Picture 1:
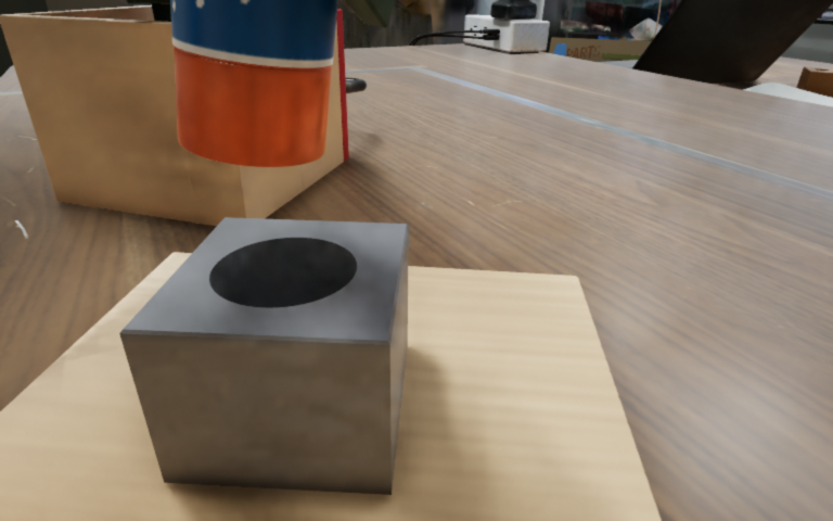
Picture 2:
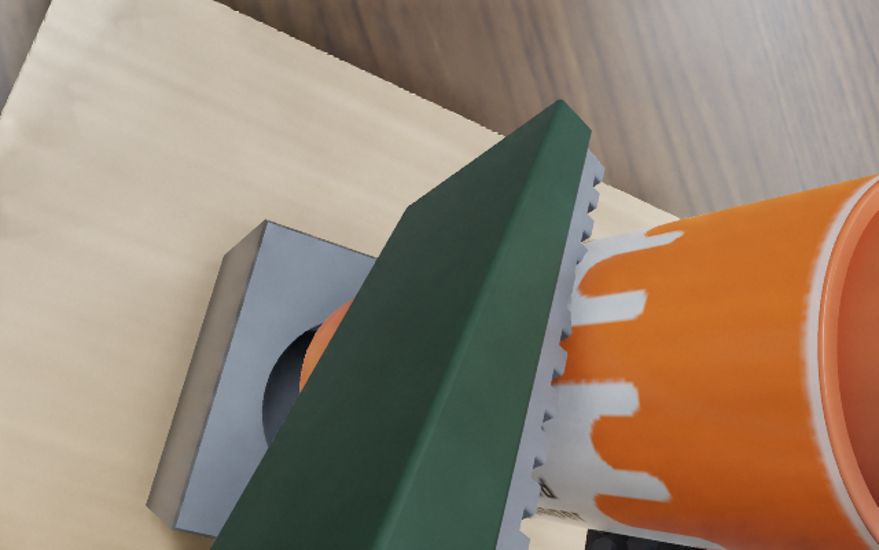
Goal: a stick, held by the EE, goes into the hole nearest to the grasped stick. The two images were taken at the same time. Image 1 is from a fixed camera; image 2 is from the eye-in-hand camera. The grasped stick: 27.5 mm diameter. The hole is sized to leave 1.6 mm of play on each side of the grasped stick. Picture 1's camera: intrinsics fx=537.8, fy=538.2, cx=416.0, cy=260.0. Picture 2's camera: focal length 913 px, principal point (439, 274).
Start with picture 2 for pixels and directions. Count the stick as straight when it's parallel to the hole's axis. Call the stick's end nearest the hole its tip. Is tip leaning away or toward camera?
toward
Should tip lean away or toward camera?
away
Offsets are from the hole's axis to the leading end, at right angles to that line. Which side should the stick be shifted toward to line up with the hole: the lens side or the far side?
the far side
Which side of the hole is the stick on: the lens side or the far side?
the lens side
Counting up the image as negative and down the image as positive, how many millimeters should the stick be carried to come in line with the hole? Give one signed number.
+2.9 mm
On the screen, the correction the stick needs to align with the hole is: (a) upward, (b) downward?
(b) downward
